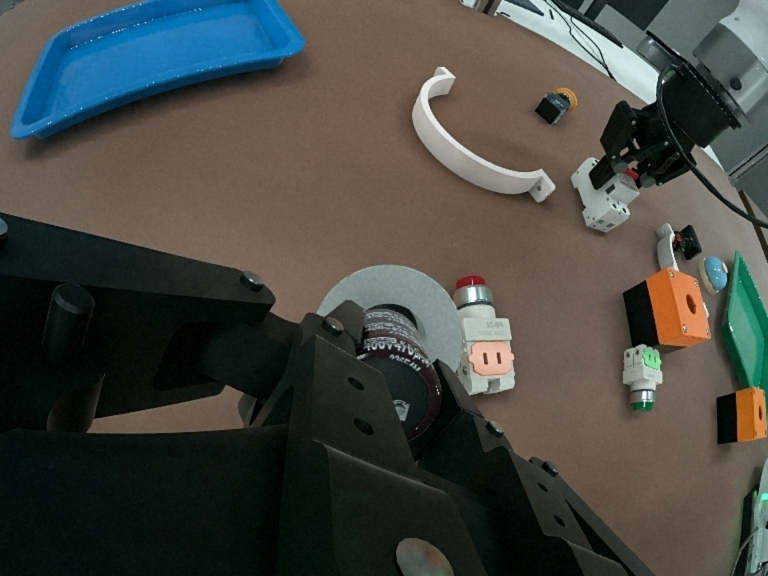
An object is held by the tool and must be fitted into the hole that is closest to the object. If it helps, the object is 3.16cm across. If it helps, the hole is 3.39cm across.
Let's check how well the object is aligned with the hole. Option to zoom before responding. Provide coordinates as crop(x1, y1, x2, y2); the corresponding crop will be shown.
crop(320, 230, 500, 410)
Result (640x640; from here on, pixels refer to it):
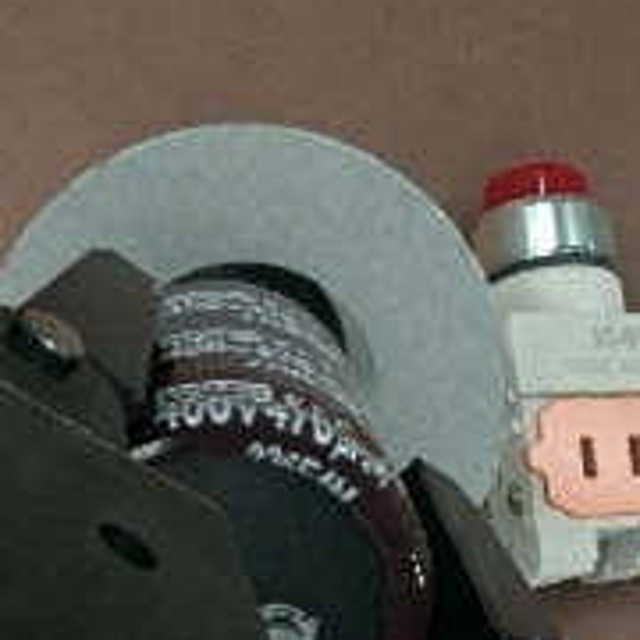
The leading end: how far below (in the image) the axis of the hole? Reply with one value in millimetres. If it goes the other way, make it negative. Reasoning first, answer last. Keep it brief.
Leading end at [215, 418], hole at [243, 399]
Gap along the axis ≈ 15.1 mm
Pushed straight in, it lands at [212, 394]
Its miss has a component of 4.9 px up in the image
Scale that way ≈ 8.03 px/mm
Offset = 4.9 / 8.03 = 0.6 mm
So: -0.6
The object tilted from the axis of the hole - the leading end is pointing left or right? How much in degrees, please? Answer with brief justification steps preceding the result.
Leading end at [215, 418]
20 mm back along its center line: [218, 484]
If it were straight, that would be at [220, 459]
The difference has a component of 1.9 px left
At about 10.61 px/mm, that's 1.9 / 10.61 = 0.2 mm
Its tail end leans asin(0.2 / 20) = 1° that way, so its leading end points right
So: Right, 1°
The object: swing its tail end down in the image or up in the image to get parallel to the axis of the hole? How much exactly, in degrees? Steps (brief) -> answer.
Leading end at [215, 418]
20 mm back along its center line: [218, 484]
If it were straight, that would be at [220, 459]
The difference has a component of 25.2 px down in the image
At about 10.24 px/mm, that's 25.2 / 10.24 = 2.5 mm
Its tail end leans asin(2.5 / 20) = 7° that way, so its leading end points up in the image
So: Up, 7°
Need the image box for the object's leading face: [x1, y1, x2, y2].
[73, 278, 358, 548]
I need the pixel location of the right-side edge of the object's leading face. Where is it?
[358, 417]
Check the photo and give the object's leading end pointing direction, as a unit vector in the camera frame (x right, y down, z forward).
[-0.02, -0.14, 0.99]
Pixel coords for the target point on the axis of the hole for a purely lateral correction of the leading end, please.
[249, 423]
